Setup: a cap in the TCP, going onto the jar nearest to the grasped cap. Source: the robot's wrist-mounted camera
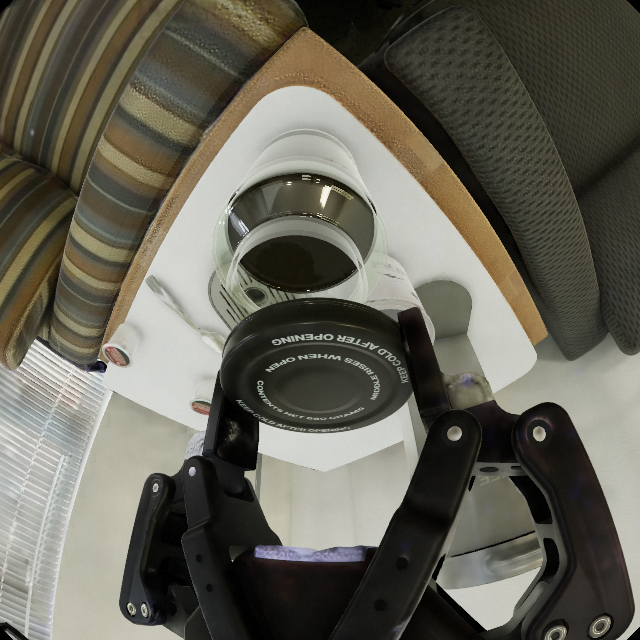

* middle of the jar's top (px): (296, 294)
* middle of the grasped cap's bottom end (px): (318, 370)
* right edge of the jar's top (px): (368, 296)
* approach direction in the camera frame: [-0.02, -0.68, 0.73]
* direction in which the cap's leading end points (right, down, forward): [0.00, -0.70, 0.71]
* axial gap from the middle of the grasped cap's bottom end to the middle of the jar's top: 35.3 mm
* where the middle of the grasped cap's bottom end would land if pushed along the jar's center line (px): (317, 305)
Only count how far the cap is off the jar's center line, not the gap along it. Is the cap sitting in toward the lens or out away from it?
out
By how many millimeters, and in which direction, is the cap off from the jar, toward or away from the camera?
5.5 mm away from the camera
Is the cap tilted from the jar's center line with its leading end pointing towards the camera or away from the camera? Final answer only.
towards
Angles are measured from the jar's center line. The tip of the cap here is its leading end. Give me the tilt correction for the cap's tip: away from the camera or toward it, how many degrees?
Away from the camera, 2°
